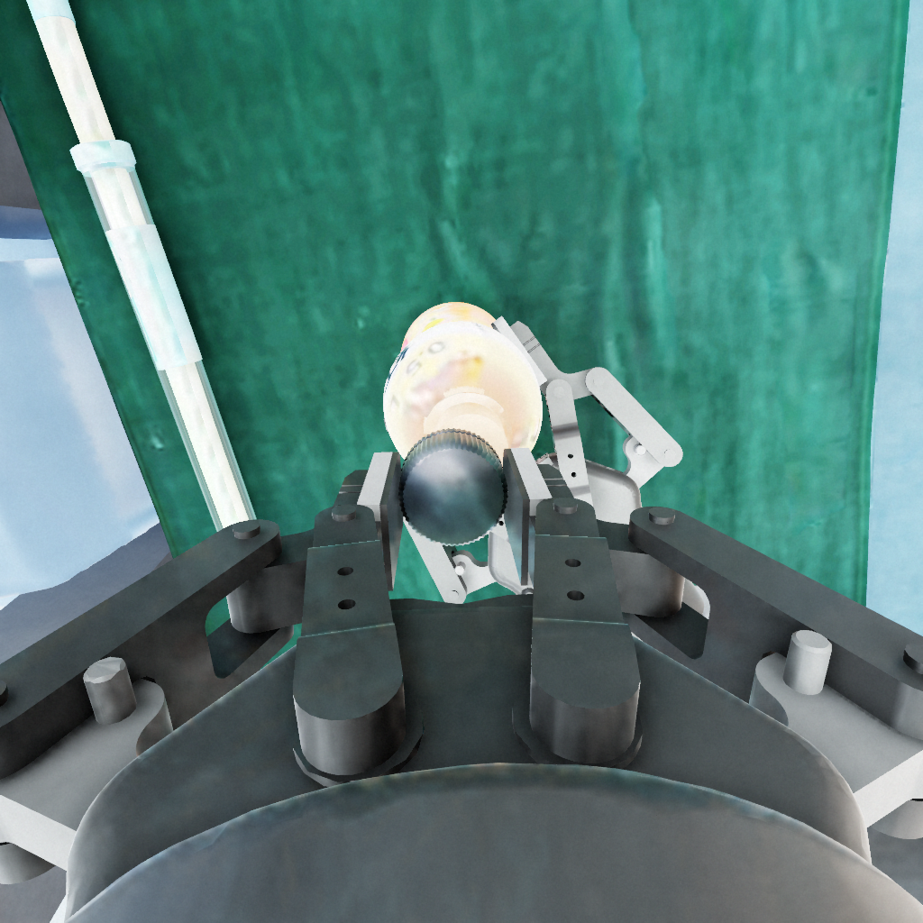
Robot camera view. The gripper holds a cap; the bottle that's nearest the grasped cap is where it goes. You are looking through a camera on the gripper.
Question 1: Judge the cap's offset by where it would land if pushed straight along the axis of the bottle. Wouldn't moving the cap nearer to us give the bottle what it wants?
Yes

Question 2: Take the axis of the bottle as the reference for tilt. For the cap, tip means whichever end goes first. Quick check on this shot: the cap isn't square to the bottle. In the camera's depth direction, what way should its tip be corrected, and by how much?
Toward the camera, 4°

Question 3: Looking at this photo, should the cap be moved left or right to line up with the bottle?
It should be moved right.
